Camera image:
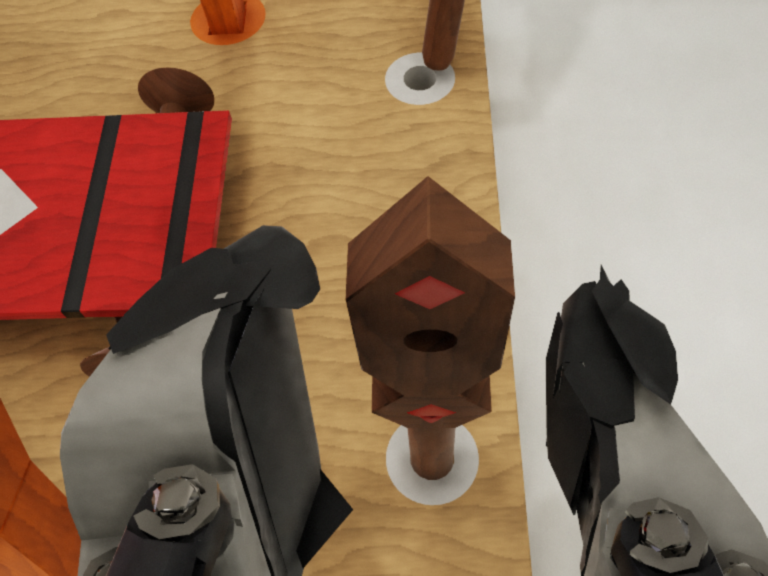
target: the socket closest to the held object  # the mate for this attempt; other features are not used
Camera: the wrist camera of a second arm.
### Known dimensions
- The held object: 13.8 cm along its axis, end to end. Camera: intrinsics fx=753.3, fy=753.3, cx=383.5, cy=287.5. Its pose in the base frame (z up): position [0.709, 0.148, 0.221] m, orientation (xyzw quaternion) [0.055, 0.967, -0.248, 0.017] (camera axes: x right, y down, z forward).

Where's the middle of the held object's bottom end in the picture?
(436, 62)

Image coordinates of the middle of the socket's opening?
(420, 78)

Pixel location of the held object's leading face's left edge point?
(422, 61)

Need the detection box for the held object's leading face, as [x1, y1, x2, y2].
[422, 54, 450, 71]

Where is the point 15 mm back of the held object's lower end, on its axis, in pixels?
(443, 24)

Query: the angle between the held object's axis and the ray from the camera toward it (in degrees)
53.0

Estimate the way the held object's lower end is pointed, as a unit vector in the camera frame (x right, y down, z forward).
[-0.08, 0.58, 0.81]

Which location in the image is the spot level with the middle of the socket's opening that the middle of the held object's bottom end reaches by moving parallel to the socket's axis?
(436, 70)

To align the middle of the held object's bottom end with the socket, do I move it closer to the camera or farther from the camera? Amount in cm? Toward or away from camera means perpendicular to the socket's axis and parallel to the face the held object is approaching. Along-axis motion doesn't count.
0.33 cm closer

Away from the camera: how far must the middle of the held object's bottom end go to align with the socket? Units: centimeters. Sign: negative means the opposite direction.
-0.33

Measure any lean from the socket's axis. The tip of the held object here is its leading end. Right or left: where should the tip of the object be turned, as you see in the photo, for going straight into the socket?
right

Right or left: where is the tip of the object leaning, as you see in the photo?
left

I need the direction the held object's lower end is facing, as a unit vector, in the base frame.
[0.15, 0.11, -0.98]

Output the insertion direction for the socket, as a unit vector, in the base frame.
[0.00, 0.00, -1.00]

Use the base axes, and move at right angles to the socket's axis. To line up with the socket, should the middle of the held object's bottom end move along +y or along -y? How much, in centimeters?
0.26 cm +y

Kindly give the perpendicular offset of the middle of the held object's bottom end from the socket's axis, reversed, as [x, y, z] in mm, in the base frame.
[6.1, 2.6, 0.0]

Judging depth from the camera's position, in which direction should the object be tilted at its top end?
Toward the camera's position

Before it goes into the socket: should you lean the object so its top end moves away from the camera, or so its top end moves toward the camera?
toward
